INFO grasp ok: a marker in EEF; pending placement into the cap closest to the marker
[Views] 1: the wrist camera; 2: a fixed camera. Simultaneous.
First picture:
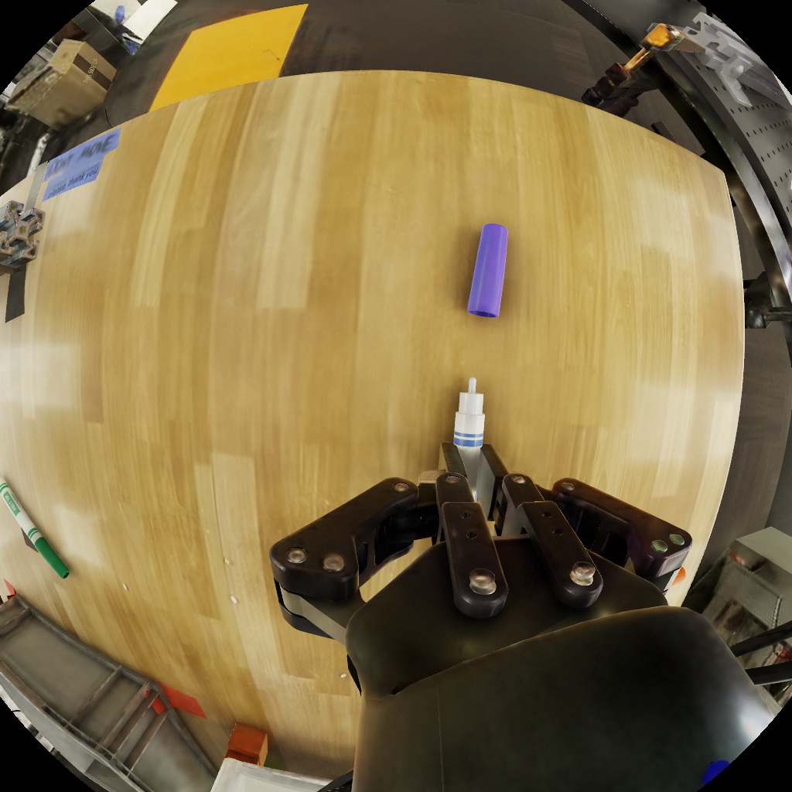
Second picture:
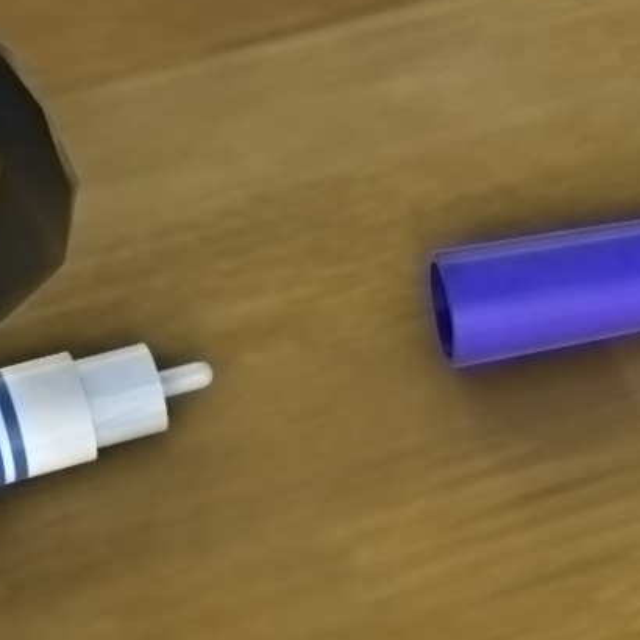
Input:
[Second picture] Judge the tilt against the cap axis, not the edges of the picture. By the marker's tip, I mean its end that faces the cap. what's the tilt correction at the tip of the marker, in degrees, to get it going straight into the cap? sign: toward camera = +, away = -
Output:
+6°
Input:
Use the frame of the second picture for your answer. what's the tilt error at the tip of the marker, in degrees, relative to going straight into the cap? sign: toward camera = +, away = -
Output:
-6°
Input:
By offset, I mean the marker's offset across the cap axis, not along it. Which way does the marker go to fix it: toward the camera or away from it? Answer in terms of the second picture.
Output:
Toward the camera, 1 mm.
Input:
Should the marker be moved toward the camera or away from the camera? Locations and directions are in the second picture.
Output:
toward the camera
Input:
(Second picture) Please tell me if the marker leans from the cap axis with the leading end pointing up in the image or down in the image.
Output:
up
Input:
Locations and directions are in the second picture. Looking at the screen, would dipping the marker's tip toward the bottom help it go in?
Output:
Yes
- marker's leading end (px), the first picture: (472, 377)
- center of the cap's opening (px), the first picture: (482, 314)
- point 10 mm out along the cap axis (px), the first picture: (479, 334)
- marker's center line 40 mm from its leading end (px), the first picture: (466, 459)
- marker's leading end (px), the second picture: (212, 371)
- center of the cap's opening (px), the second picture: (442, 309)
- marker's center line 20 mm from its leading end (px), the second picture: (60, 412)
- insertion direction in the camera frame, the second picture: [0.97, -0.18, 0.16]
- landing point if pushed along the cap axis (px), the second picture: (443, 330)
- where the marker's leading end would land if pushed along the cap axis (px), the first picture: (483, 315)
